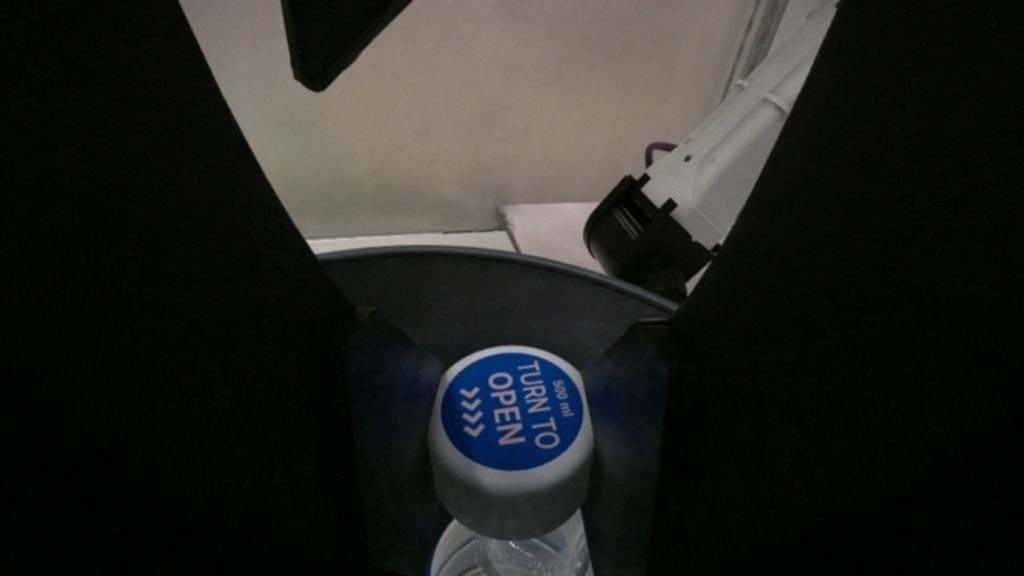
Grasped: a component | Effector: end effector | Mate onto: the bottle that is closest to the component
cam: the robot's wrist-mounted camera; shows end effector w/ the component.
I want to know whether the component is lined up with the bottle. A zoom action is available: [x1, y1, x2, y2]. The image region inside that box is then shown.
[350, 256, 670, 576]
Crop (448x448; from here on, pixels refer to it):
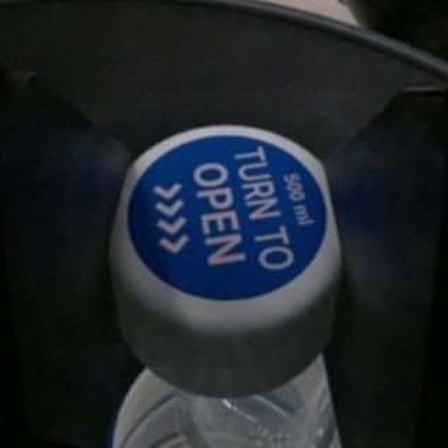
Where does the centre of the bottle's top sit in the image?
(270, 351)
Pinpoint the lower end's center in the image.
(227, 281)
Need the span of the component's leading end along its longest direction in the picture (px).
226
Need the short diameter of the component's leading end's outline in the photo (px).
206
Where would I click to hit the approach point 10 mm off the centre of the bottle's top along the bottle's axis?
(277, 322)
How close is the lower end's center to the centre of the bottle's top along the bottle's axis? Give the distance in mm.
33.7 mm
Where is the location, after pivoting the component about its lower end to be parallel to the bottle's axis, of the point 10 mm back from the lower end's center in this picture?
(234, 239)
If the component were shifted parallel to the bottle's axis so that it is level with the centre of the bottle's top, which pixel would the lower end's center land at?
(209, 390)
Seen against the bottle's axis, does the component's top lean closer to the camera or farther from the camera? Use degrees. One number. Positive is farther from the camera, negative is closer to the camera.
-1.6
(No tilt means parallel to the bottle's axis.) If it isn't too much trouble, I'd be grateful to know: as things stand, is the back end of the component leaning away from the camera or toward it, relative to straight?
Toward
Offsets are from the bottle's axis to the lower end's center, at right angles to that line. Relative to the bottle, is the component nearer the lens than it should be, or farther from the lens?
Nearer
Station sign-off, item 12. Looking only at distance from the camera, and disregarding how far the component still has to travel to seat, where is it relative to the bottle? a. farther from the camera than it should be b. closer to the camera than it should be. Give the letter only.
b
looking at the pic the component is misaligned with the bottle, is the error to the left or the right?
to the left
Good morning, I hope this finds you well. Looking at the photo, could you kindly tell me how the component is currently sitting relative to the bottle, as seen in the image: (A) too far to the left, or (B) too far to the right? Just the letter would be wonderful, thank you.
A
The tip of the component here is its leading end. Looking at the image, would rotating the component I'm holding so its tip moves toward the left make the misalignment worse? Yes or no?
No
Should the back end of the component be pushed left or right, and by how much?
Right, 5.1°
